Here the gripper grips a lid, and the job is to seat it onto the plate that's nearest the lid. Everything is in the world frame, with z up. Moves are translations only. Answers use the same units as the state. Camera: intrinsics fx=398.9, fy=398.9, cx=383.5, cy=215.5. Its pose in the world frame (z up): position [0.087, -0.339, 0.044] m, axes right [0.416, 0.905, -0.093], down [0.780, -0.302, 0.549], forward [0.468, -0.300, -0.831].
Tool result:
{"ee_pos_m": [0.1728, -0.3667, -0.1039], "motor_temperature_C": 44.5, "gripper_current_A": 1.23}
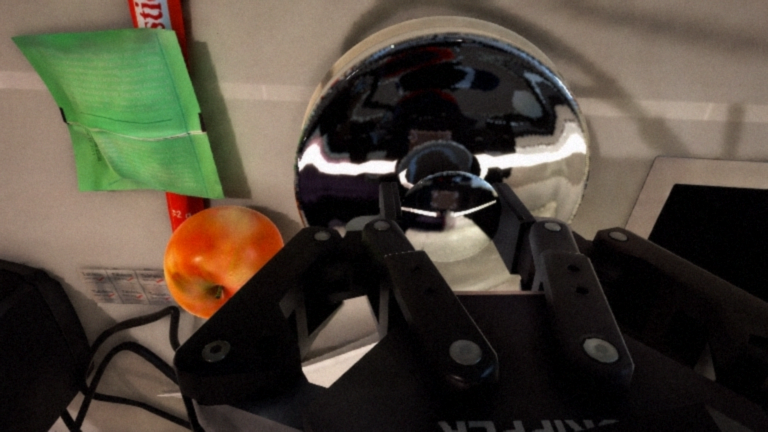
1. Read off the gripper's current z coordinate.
-0.1039 m
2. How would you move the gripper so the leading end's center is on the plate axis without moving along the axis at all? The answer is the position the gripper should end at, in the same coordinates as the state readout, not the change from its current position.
[0.1842, -0.3699, -0.1039]
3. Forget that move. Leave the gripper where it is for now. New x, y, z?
[0.1728, -0.3667, -0.1039]
